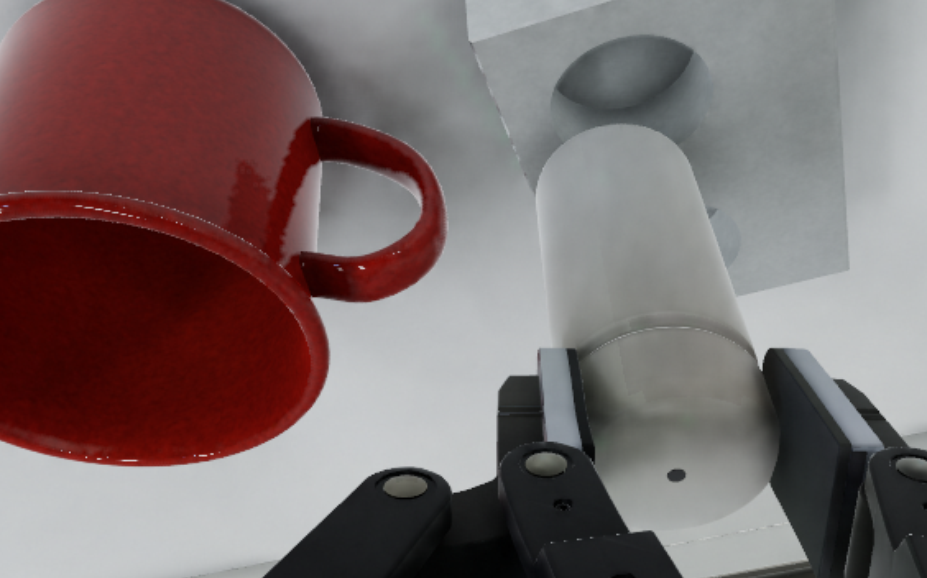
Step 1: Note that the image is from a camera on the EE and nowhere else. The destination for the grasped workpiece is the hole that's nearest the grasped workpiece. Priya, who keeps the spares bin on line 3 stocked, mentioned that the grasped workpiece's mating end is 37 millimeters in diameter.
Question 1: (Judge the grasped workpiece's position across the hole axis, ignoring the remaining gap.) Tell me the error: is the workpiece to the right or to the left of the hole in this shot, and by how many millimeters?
To the left, 8.2 millimeters

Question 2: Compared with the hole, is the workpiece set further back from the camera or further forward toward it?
Further back

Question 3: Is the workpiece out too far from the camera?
Yes

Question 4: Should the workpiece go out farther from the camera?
No

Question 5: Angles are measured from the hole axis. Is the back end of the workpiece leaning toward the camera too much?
Yes
